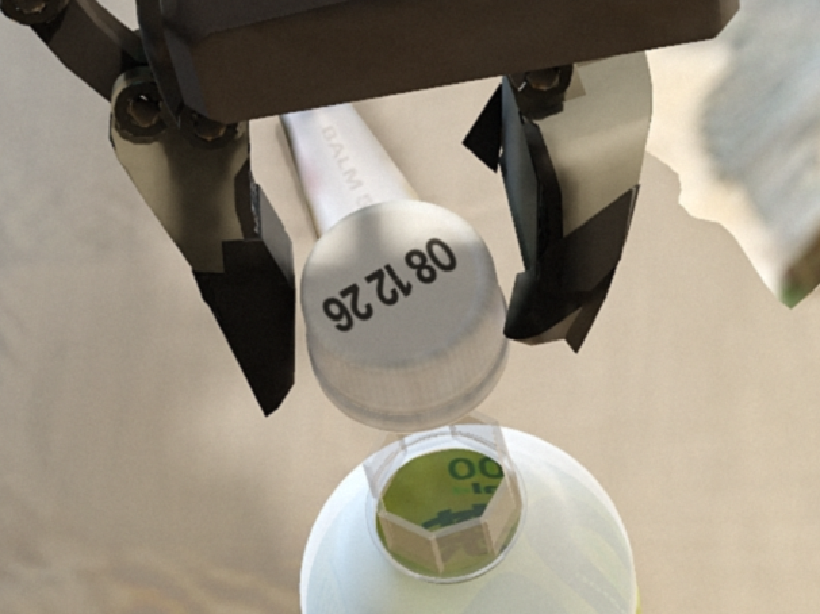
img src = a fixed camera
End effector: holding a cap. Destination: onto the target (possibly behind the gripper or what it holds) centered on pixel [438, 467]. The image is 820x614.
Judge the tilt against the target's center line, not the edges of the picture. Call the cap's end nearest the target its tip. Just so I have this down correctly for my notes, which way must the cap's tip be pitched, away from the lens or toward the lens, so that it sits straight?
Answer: Away

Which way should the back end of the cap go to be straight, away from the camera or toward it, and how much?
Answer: Toward the camera, 4 degrees.

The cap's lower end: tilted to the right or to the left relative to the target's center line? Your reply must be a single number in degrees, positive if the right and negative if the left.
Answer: -1

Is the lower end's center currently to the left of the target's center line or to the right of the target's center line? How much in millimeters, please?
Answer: 1 mm right

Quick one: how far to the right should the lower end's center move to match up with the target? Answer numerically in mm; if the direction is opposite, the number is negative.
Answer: -1

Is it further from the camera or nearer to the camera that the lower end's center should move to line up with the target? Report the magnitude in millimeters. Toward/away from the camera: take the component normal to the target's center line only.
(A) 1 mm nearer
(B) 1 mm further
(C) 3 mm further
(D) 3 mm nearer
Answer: C

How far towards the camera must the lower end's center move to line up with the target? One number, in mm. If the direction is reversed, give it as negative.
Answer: -3

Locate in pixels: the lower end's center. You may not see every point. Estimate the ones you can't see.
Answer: [411, 345]

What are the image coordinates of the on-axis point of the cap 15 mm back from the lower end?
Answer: [400, 299]

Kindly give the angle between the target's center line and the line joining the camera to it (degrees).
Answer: 23

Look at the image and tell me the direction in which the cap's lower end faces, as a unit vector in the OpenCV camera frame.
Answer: [0.06, 0.48, 0.88]

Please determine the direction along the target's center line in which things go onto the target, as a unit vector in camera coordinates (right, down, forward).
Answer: [0.06, 0.42, 0.91]

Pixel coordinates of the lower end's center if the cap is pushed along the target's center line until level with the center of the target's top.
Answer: [448, 482]
